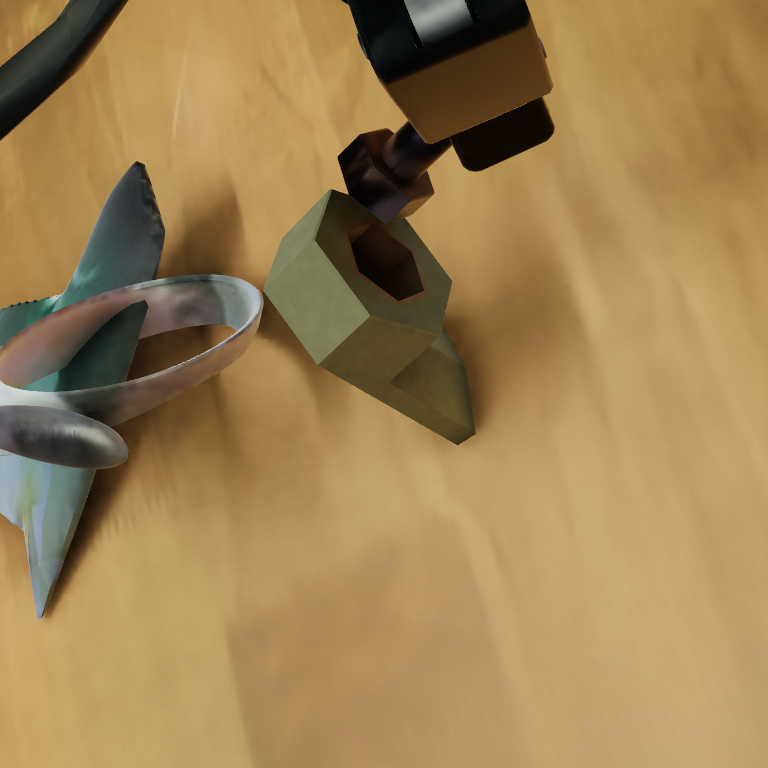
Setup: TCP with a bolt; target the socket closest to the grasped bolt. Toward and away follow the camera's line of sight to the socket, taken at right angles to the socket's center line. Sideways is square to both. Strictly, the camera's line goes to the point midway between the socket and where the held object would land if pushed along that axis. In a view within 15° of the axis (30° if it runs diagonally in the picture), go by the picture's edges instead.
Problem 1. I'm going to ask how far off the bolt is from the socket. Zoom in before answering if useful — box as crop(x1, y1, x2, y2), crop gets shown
crop(200, 80, 540, 420)
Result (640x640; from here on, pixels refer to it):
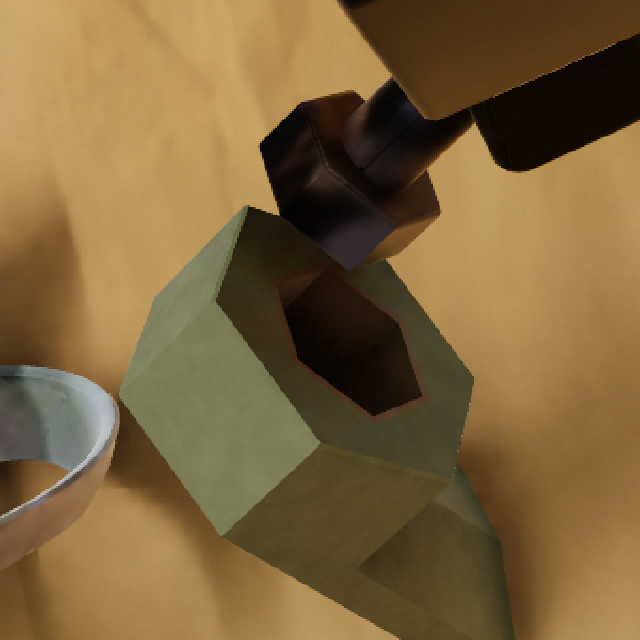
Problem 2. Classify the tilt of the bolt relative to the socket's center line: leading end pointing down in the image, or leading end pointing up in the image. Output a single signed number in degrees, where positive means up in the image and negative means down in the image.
0.9
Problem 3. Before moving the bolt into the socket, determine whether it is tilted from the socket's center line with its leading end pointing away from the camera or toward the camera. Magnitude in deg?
1.1 deg toward
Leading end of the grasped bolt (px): [322, 206]
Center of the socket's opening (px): [349, 341]
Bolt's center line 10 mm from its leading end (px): [373, 157]
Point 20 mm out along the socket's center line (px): [450, 245]
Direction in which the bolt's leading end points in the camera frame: [-0.63, 0.54, 0.55]
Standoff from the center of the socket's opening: 6.7 mm
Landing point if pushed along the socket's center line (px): [290, 238]
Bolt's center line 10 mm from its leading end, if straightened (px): [371, 156]
